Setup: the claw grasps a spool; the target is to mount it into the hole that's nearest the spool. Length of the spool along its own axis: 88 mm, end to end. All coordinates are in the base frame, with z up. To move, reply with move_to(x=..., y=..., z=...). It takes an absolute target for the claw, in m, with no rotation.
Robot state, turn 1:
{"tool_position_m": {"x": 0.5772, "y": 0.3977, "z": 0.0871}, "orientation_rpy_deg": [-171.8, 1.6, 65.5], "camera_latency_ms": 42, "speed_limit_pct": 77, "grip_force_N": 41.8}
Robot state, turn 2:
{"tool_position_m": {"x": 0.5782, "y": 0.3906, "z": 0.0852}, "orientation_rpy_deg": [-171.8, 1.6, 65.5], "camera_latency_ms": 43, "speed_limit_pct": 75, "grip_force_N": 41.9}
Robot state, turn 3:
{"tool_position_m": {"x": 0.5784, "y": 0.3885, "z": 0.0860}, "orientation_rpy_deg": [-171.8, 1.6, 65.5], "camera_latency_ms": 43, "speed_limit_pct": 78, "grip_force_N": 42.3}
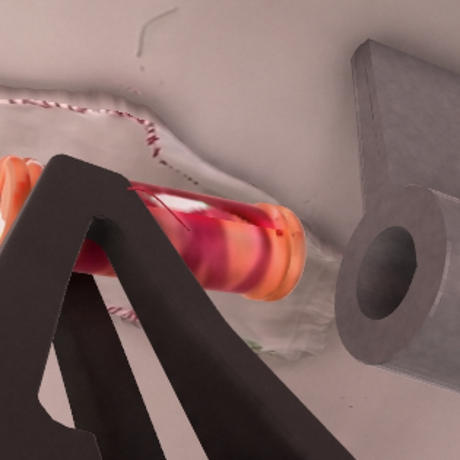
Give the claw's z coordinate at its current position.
0.0860

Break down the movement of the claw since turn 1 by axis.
{"x": 0.0012, "y": -0.0092, "z": -0.0011}
